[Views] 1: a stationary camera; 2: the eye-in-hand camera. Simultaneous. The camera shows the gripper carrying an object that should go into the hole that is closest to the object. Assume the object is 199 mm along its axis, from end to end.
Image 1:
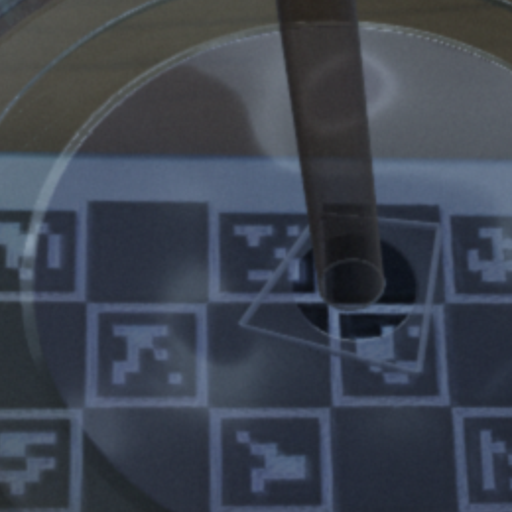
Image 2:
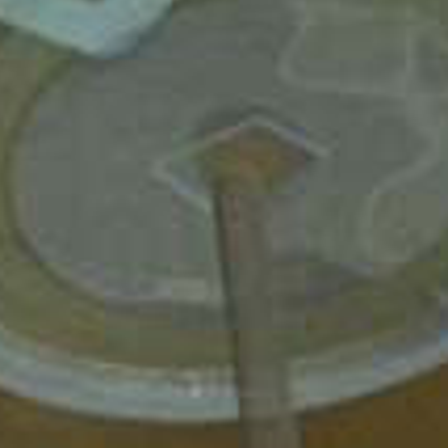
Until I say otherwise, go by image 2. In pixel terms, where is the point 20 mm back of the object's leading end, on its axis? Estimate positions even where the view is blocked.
(251, 302)
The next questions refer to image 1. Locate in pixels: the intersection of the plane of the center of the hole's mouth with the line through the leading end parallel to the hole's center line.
(350, 294)
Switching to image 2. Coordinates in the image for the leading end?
(236, 185)
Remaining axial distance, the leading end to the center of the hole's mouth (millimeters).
1.3 mm
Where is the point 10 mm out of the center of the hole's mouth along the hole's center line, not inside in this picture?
(242, 245)
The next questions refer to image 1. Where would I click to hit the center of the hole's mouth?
(351, 296)
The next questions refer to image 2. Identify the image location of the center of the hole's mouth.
(234, 177)
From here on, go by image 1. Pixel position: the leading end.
(351, 285)
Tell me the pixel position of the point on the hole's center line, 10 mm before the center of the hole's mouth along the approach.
(355, 228)
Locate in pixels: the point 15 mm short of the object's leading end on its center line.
(335, 158)
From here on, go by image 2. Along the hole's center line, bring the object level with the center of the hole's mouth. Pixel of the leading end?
(234, 176)
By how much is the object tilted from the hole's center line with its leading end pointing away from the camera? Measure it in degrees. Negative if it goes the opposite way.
10
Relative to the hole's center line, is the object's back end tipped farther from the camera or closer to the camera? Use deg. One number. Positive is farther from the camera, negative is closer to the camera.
-10
